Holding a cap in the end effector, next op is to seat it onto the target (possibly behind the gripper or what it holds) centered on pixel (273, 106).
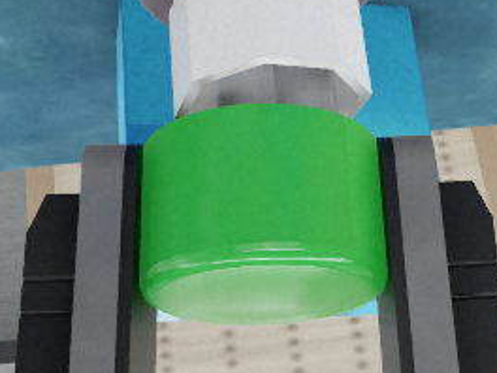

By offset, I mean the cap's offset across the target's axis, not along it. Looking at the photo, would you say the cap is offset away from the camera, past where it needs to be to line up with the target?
Yes
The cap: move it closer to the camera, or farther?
Closer
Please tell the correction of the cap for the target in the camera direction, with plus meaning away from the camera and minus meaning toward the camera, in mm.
-5 mm
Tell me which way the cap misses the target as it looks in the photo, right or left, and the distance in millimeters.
Left, 2 millimeters
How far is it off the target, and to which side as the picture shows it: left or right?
2 mm to the left
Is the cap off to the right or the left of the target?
It's off to the left.
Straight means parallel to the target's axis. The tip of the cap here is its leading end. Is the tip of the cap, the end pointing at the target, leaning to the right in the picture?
Yes
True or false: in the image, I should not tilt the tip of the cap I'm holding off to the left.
False
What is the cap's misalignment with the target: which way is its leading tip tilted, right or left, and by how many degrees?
Right, 3.4 degrees
